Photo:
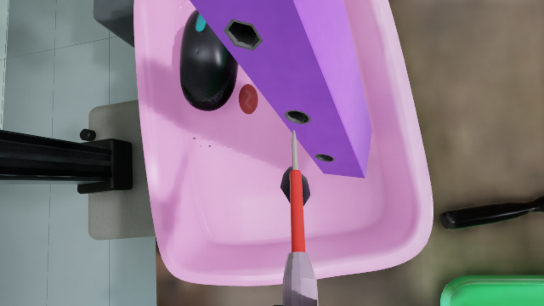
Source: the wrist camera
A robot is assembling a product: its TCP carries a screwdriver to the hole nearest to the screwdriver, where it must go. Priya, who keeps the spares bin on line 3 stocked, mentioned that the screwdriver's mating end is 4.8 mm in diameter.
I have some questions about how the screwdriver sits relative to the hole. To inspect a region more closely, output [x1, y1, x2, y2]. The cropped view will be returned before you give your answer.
[260, 80, 360, 180]
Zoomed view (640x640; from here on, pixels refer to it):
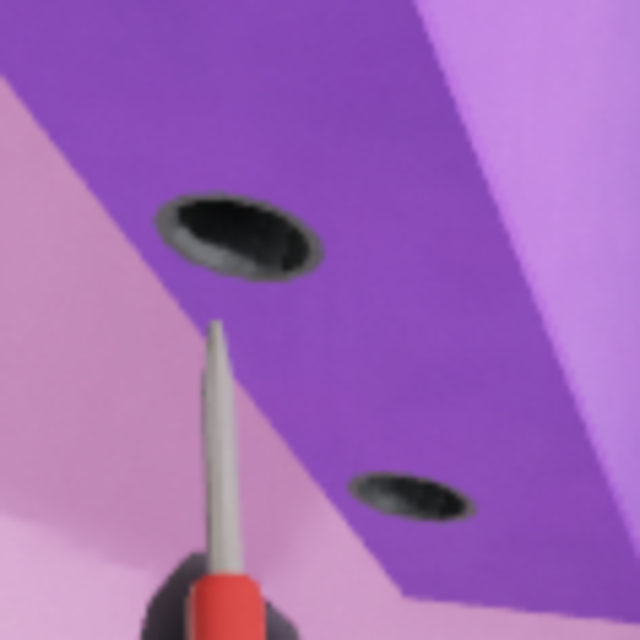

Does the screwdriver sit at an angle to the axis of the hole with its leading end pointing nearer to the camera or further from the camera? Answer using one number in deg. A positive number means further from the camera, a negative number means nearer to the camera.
16

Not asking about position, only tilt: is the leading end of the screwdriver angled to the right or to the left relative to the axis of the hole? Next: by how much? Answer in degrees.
left, 13 deg

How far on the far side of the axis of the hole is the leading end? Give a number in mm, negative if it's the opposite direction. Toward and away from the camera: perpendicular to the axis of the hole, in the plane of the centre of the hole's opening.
3
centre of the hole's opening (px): [238, 238]
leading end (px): [215, 324]
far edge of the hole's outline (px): [230, 271]
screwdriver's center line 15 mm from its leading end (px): [221, 498]
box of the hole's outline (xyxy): [168, 200, 309, 274]
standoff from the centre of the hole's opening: 5 mm
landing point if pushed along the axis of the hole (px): [232, 258]
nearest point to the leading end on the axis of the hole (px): [221, 306]
